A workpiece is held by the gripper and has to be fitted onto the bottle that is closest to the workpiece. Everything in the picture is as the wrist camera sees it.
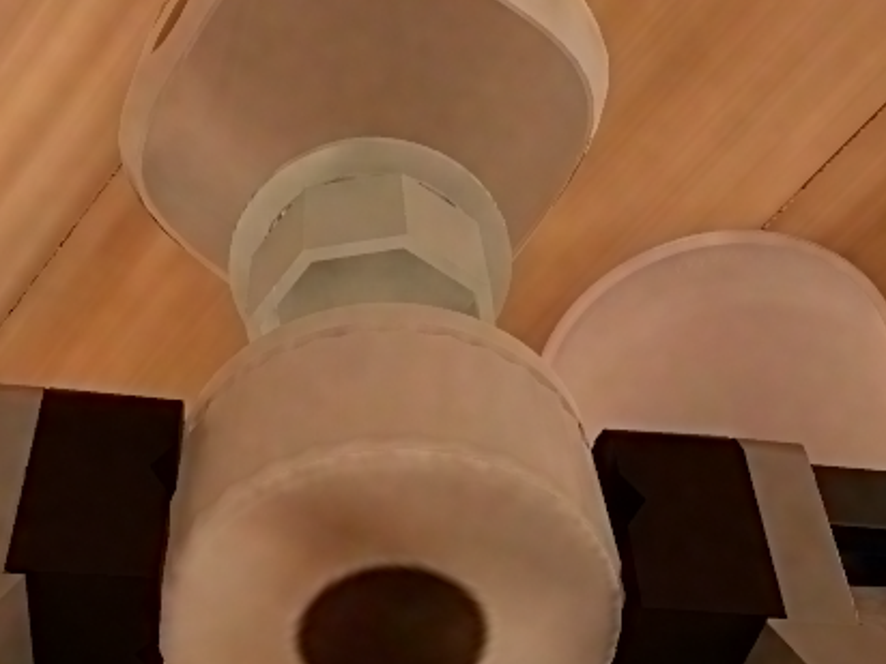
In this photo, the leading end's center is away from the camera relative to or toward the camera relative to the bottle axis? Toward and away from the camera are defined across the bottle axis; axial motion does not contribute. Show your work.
Leading end at [383, 474], bottle at [375, 347]
Gap along the axis ≈ 31.9 mm
Pushed straight on, it lands at [371, 269]
Its miss has a component of 77.9 px toward the camera
Scale that way ≈ 8.69 px/mm
Offset = 77.9 / 8.69 = 9.0 mm
Final answer: toward
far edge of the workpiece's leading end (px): [391, 625]
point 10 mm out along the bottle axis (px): [378, 405]
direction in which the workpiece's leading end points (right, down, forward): [-0.04, -0.51, 0.86]
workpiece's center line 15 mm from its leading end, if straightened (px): [390, 611]
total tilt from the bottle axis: 0°
